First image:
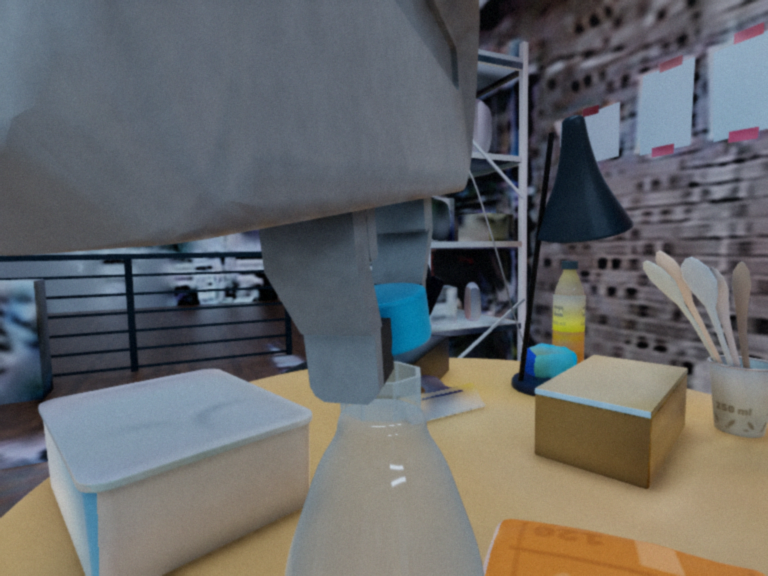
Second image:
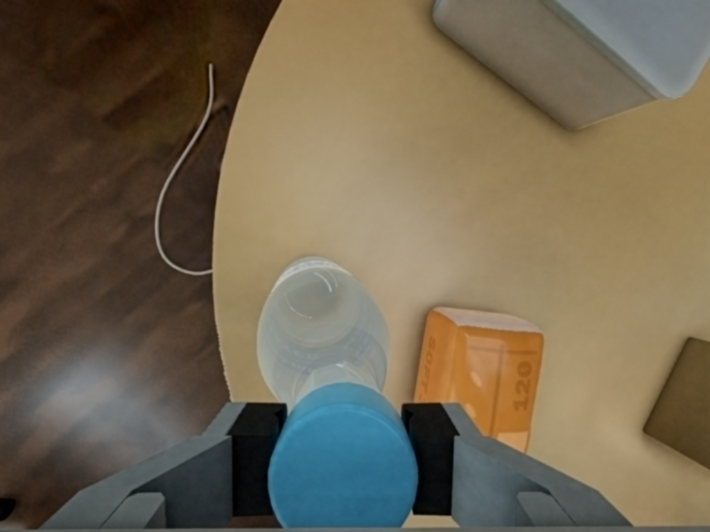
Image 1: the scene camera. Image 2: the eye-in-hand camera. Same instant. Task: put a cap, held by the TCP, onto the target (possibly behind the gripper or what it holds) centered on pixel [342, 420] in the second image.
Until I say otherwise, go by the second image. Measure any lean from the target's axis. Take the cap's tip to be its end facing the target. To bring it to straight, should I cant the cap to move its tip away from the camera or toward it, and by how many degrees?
Tip toward the camera, 7.3°

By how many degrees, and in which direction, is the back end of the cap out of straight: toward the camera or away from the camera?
7.3°, toward the camera

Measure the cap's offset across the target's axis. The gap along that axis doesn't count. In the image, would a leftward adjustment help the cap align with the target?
No

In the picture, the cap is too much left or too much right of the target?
Too much left

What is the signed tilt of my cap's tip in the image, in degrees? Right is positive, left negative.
6.2°
